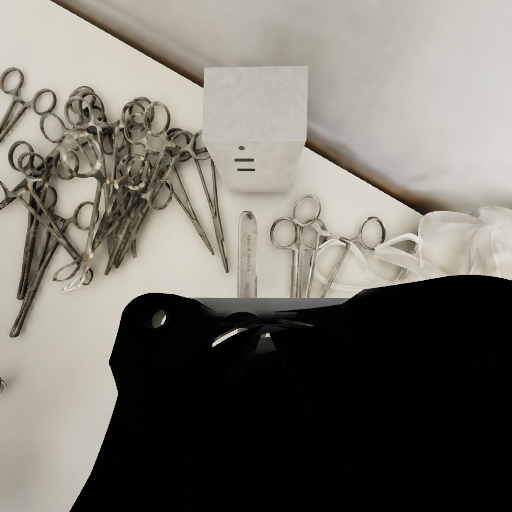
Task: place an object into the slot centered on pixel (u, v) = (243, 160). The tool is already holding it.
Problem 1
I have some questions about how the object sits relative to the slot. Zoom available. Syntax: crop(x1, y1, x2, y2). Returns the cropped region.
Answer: crop(160, 140, 310, 290)
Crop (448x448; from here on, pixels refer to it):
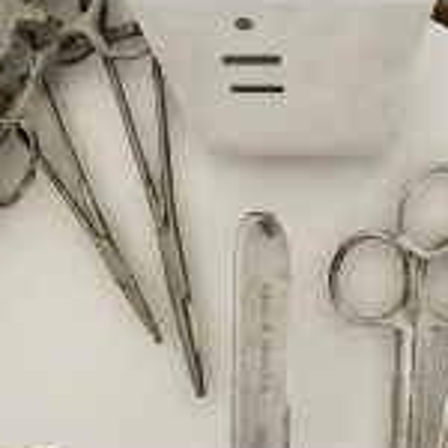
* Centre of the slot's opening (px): (250, 60)
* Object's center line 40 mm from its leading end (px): (261, 402)
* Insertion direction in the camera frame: [0.03, -1.00, 0.01]
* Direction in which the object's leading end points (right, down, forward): [0.01, -1.00, 0.09]
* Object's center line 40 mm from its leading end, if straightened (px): (258, 402)
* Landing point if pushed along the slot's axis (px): (268, 54)
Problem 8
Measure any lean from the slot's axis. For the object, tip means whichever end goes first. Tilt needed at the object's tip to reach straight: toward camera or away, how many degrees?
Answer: Toward, 4°
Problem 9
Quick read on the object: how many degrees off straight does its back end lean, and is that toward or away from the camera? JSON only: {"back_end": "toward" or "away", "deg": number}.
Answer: {"back_end": "toward", "deg": 4}
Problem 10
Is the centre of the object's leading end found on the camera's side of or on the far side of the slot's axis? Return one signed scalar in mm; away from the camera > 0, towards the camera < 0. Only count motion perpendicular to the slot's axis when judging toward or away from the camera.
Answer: -3
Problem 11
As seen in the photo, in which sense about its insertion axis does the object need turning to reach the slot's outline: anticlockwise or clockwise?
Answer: anticlockwise
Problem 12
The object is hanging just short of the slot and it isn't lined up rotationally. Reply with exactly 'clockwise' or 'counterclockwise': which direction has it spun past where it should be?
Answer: clockwise
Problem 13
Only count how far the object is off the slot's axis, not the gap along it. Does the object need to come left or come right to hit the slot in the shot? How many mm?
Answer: Left, 4 mm
